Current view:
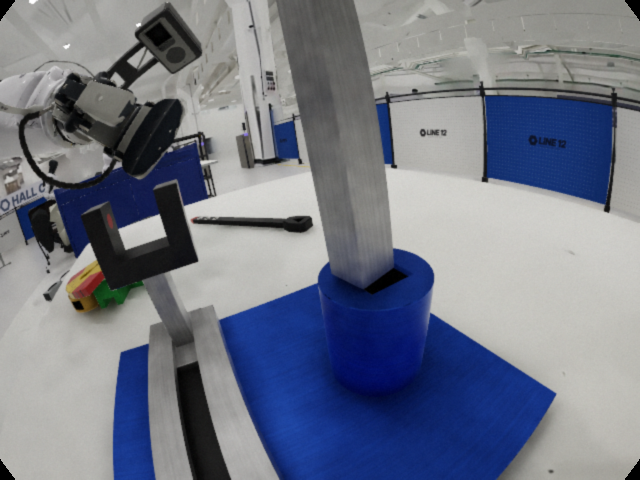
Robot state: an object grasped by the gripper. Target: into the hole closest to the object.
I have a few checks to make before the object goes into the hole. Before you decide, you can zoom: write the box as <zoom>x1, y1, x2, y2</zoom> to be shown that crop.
<zoom>230, 100, 470, 340</zoom>
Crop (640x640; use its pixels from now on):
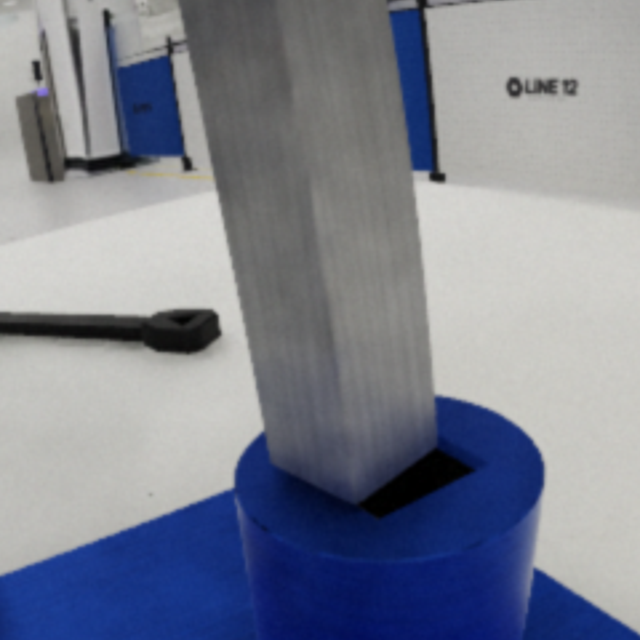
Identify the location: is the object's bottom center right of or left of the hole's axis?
Left
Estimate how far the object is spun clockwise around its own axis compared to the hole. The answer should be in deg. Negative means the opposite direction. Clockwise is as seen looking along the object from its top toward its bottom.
-9
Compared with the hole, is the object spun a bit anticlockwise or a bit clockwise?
anticlockwise
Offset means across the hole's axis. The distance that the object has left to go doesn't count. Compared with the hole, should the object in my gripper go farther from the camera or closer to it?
It should go farther from the camera.
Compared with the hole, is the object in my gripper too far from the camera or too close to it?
It's too close to the camera.
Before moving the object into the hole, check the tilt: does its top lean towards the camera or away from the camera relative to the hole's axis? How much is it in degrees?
Towards, 1 degree
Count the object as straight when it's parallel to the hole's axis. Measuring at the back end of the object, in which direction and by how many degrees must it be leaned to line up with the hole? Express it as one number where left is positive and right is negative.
-4°
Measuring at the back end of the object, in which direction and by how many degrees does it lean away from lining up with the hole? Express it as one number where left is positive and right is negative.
+4°
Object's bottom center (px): [354, 457]
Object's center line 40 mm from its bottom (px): [299, 93]
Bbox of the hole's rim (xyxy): [298, 417, 481, 516]
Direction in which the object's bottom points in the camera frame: [0.19, 0.89, 0.41]
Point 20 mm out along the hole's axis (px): [382, 294]
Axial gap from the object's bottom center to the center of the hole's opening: 1.2 mm
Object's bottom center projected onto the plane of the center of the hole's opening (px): [355, 466]
